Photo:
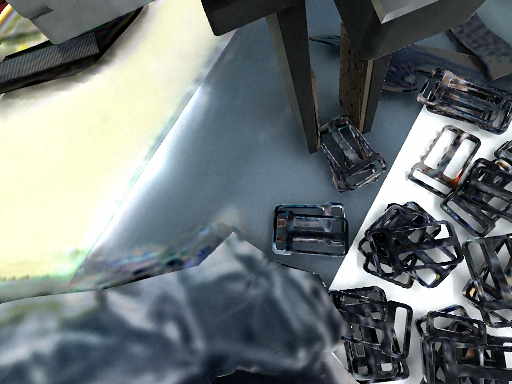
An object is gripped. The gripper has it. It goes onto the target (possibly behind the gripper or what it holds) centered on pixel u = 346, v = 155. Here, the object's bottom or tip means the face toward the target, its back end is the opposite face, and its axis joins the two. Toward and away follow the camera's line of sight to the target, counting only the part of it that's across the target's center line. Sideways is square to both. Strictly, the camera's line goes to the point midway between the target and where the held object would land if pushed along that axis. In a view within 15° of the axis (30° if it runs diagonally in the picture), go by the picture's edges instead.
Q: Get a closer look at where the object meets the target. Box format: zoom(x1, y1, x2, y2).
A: zoom(300, 90, 420, 210)
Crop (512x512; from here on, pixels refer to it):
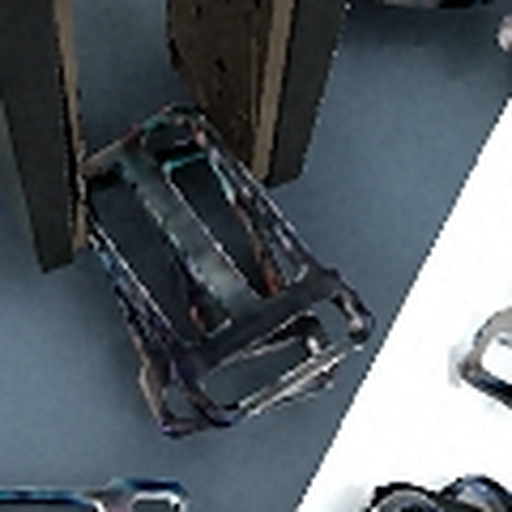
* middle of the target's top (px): [197, 277]
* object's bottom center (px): [202, 262]
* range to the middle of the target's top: 14.9 cm
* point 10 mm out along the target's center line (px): [210, 243]
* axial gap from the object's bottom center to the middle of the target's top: 5.5 mm
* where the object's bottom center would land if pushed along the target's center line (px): [196, 280]
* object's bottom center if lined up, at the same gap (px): [204, 259]
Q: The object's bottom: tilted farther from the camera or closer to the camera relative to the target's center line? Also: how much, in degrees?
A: farther, 4°
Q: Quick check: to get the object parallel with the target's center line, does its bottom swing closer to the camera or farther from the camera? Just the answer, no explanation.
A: closer
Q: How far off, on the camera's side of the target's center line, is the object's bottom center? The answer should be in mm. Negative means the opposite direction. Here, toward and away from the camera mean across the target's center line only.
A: 0.4
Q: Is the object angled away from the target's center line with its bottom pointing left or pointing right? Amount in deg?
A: left, 3°
